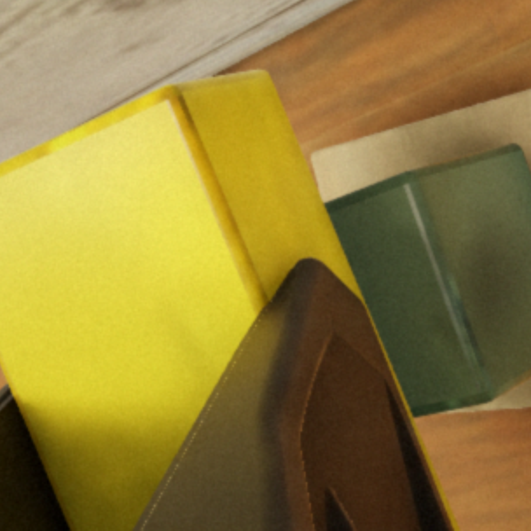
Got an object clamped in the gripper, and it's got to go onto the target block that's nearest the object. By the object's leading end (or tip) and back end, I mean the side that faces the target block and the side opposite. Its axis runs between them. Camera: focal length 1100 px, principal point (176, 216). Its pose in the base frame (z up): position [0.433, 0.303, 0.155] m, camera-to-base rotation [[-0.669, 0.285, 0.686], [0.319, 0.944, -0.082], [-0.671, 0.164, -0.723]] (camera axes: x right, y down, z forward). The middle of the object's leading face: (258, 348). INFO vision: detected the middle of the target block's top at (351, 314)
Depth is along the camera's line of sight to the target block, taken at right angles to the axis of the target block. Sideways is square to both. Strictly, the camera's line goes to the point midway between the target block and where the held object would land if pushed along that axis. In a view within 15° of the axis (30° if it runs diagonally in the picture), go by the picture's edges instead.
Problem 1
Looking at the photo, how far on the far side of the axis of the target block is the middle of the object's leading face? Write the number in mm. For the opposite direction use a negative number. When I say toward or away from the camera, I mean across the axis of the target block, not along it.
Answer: 4.0
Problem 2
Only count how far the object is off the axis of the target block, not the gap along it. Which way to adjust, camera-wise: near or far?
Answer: Near.
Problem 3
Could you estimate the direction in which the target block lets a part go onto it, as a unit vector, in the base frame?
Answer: [0.00, 0.00, -1.00]
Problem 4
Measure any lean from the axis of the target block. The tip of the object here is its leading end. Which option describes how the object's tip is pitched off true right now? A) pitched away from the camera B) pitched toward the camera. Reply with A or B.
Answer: A
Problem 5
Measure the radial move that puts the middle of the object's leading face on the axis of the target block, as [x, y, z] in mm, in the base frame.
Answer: [-4.0, 0.2, 0.0]
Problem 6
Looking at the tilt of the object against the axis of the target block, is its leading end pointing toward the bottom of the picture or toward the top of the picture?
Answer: Up
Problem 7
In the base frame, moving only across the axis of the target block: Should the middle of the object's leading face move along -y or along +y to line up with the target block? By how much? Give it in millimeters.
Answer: 0.2 mm +y
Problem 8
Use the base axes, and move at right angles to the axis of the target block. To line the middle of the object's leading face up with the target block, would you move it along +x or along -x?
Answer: -x
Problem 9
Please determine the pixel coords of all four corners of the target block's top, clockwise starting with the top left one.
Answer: (230, 236), (409, 167), (494, 406), (301, 443)
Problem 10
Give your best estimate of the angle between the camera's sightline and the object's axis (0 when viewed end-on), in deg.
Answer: 24
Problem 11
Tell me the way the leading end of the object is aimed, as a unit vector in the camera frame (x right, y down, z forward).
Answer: [0.37, -0.17, 0.91]
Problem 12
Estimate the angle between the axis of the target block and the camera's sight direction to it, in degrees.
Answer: 37
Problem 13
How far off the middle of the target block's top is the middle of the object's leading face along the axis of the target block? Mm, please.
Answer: 14.1 mm
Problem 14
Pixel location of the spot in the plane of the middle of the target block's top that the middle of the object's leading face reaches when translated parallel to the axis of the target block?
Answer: (326, 320)
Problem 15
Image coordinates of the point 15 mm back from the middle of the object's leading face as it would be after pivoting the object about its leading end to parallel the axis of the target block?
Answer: (173, 382)
